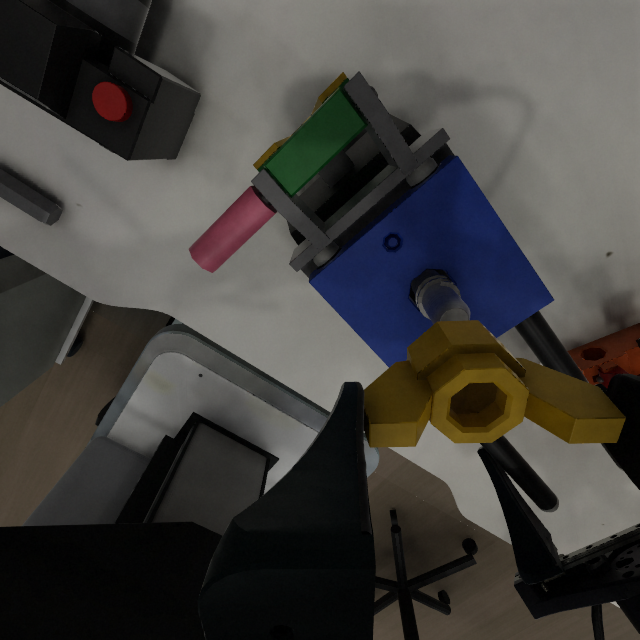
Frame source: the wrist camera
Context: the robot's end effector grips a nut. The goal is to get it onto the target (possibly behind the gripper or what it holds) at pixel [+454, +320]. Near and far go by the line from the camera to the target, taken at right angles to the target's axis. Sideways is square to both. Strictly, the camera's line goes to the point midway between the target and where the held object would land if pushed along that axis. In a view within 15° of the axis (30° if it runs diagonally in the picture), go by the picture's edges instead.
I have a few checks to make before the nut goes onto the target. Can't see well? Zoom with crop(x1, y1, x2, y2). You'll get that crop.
crop(310, 220, 540, 450)
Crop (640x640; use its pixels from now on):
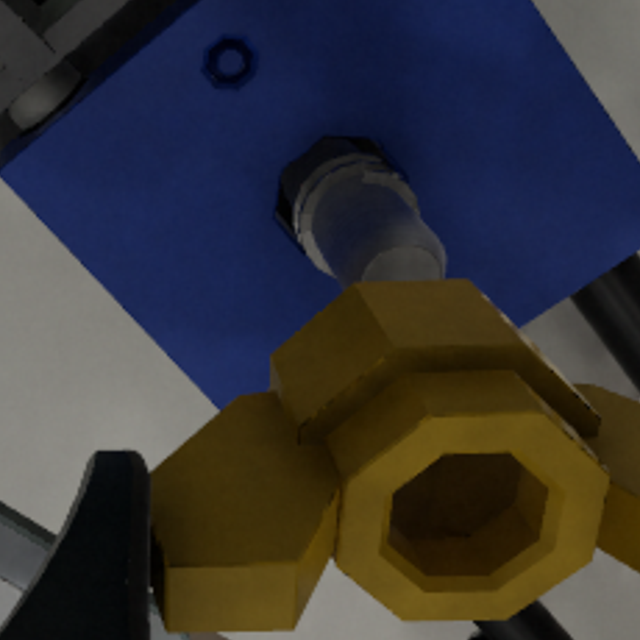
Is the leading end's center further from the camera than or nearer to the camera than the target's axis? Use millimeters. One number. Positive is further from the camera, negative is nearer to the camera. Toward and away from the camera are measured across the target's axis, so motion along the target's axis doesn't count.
1
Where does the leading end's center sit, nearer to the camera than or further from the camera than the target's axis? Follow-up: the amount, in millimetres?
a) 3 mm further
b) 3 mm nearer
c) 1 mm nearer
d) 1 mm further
d
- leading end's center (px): [396, 394]
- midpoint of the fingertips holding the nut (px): [456, 503]
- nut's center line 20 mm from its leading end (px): [448, 485]
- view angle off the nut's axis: 35°
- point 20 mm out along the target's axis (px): [448, 344]
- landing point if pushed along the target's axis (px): [350, 317]
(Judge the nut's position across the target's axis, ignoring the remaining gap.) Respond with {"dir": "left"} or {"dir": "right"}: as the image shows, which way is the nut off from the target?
{"dir": "left"}
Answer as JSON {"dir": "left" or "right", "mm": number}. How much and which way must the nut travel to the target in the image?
{"dir": "right", "mm": 9}
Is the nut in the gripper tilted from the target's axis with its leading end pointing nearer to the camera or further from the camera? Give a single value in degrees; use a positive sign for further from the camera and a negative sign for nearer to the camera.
1
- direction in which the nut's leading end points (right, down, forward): [0.03, -0.41, 0.91]
